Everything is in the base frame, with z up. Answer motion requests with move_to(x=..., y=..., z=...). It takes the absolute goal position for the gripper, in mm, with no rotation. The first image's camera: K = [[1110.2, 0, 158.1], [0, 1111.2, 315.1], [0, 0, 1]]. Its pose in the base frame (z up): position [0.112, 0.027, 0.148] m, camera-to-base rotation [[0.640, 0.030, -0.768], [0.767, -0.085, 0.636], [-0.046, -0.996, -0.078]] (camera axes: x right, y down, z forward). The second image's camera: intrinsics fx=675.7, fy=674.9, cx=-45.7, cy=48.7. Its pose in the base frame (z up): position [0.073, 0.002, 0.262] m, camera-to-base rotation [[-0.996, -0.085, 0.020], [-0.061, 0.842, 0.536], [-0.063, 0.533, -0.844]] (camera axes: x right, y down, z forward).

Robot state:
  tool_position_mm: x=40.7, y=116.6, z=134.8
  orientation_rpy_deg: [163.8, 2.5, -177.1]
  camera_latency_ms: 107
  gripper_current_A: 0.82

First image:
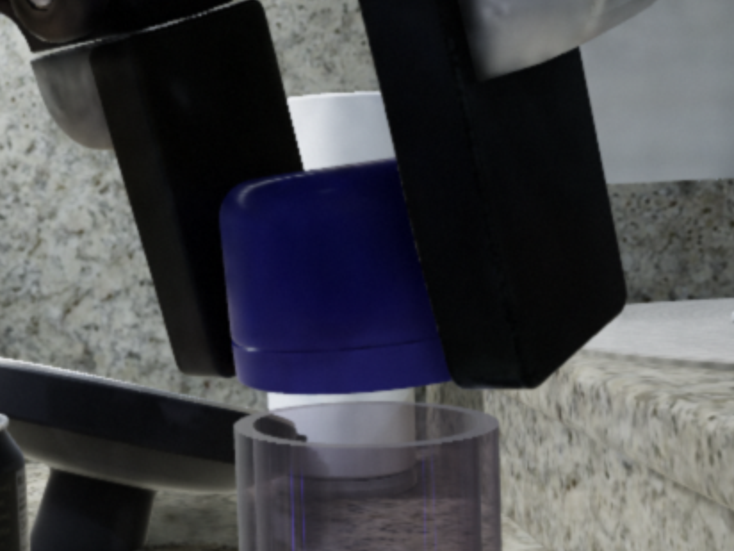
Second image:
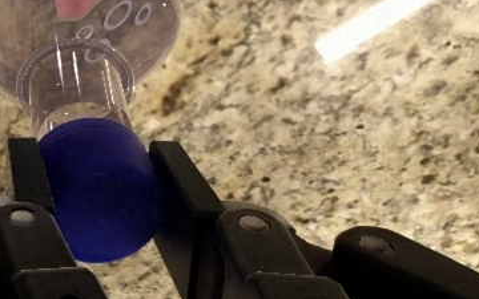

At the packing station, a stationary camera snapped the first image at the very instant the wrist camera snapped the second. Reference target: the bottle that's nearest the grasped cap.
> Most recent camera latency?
107 ms
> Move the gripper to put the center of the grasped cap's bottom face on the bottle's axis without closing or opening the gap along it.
move_to(x=42.5, y=111.1, z=134.8)
